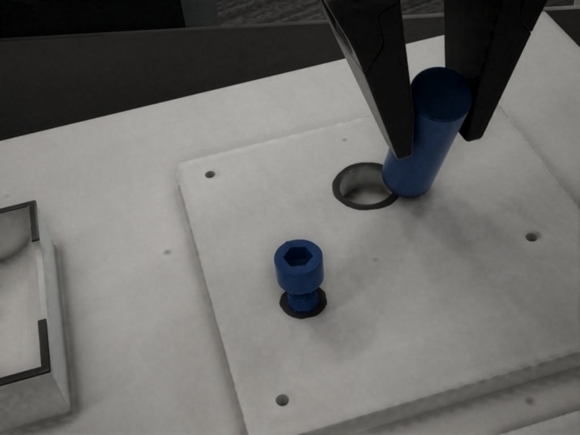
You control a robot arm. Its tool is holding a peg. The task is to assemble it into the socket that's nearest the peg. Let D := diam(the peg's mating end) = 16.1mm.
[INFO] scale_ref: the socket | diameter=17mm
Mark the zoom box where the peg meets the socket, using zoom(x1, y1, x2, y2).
zoom(240, 0, 510, 270)
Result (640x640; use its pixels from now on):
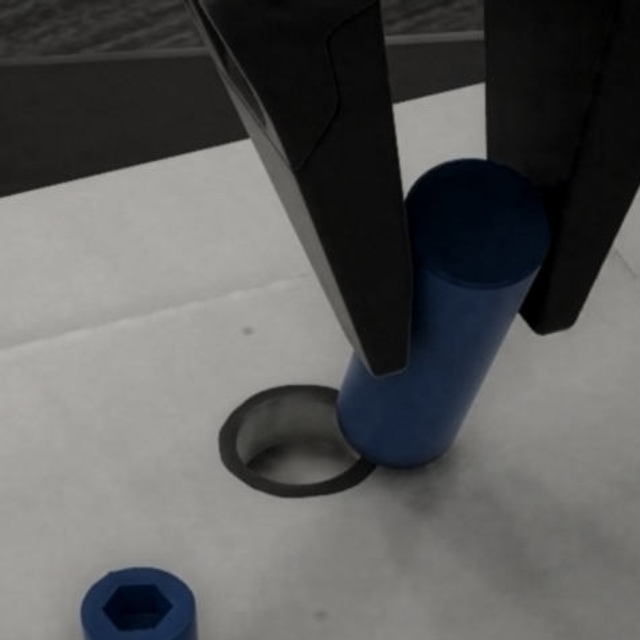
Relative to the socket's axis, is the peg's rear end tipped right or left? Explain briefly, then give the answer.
Bottom at (397, 414)
50 mm back along its center line: (478, 222)
If it were straight, that would be at (400, 82)
The difference has a component of 71.6 px right
At about 9.31 px/mm, that's 71.6 / 9.31 = 7.7 mm
Its rear end leans asin(7.7 / 50) = 9° that way, so its bottom points left
So: right
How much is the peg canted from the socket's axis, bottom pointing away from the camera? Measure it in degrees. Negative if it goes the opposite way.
24
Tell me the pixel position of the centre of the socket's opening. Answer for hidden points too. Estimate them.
(300, 439)
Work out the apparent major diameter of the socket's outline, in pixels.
130
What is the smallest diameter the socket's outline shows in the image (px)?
88
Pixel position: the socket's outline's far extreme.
(301, 395)
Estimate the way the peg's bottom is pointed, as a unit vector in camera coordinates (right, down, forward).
[-0.04, 0.36, 0.93]
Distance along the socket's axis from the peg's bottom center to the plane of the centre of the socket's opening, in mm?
4.7 mm
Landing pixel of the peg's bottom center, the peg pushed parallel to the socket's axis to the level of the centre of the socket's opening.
(397, 440)
